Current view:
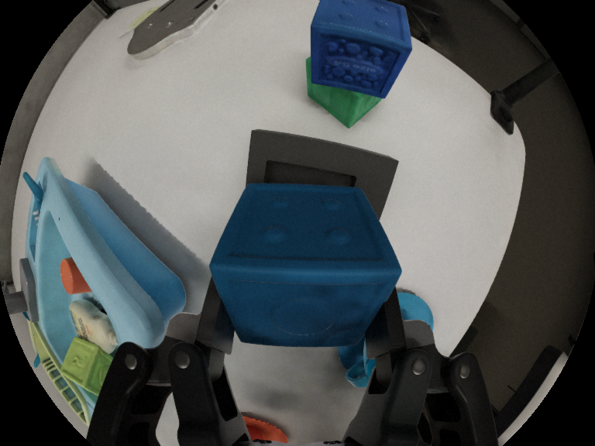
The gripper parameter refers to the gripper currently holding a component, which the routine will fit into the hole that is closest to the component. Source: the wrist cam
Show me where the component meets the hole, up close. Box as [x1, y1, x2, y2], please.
[190, 90, 470, 370]
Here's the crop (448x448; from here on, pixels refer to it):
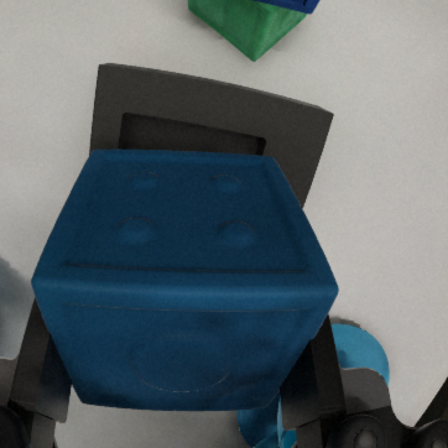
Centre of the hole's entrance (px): (182, 190)
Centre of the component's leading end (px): (179, 223)
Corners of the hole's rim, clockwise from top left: (122, 111), (267, 138), (232, 256), (108, 235)
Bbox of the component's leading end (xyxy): [90, 146, 275, 280]
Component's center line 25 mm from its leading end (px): (179, 278)
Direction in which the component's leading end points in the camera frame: [0.02, -0.58, 0.81]
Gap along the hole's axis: 27 mm
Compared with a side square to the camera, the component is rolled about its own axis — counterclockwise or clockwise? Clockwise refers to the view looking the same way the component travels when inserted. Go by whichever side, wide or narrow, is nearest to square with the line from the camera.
Clockwise
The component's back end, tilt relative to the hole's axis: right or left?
Right
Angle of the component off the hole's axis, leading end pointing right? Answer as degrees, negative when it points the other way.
-2
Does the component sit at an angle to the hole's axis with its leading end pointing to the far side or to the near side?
Near side
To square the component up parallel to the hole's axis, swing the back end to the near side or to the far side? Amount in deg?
Near side, 8°
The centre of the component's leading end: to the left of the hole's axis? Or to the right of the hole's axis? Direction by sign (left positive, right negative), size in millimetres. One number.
1
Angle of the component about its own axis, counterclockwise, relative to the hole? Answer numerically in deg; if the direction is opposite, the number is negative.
8
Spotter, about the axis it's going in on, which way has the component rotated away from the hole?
Counterclockwise
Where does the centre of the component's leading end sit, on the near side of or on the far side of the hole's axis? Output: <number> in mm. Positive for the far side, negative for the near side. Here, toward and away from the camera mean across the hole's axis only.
0
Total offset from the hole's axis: 1 mm
